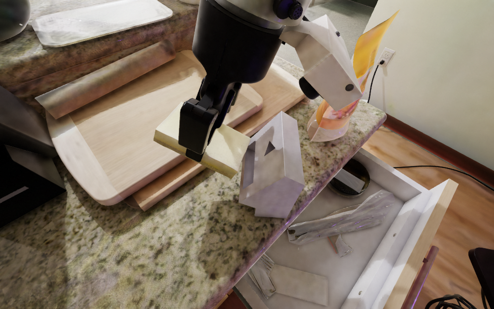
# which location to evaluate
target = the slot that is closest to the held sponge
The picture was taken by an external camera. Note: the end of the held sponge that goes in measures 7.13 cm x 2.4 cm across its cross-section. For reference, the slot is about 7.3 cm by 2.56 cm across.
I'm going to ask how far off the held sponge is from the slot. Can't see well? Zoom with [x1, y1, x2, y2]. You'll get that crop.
[140, 110, 260, 230]
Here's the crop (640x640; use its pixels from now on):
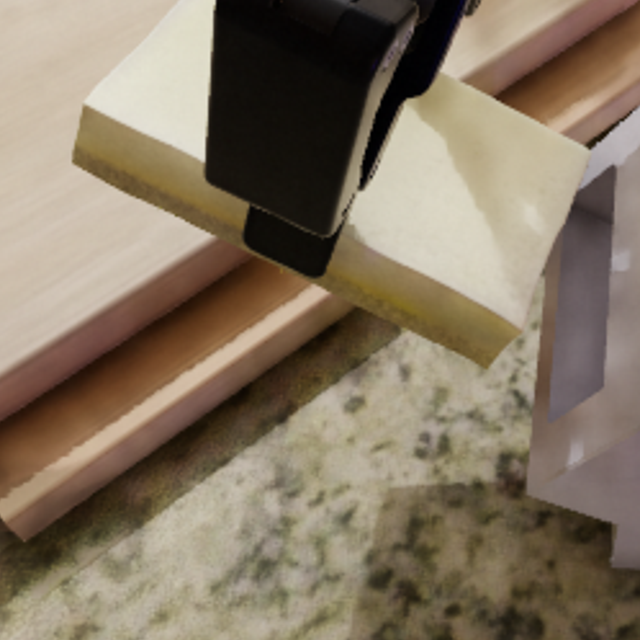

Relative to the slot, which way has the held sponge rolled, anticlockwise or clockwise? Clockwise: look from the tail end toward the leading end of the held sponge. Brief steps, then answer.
Across its leading end, its midline runs from (509, 352) to (578, 174)
Matched to the slot, that would run from (506, 356) to (581, 170)
So it's rolled about 3° anticlockwise
So: anticlockwise

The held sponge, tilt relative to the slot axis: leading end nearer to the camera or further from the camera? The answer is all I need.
nearer

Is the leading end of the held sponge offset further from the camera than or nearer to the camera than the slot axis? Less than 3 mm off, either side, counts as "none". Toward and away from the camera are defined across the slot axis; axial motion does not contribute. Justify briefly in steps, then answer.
Leading end at (547, 255), slot at (583, 285)
Gap along the axis ≈ 11.0 mm
Pushed straight in, it lands at (580, 271)
Its miss has a component of 8.6 px further from the camera
Scale that way ≈ 1.67 px/mm
Offset = 8.6 / 1.67 = 5.1 mm
So: further

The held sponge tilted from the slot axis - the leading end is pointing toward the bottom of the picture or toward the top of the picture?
down

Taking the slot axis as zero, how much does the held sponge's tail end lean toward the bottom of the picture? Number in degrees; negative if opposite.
-3

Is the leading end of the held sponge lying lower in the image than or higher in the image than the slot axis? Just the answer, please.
higher
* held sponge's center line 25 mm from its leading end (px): (463, 212)
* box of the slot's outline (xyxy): [547, 158, 616, 425]
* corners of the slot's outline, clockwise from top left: (565, 202), (616, 158), (605, 388), (547, 425)
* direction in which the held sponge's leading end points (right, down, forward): [0.88, 0.46, 0.12]
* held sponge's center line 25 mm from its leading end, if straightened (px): (466, 219)
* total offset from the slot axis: 6.1 mm
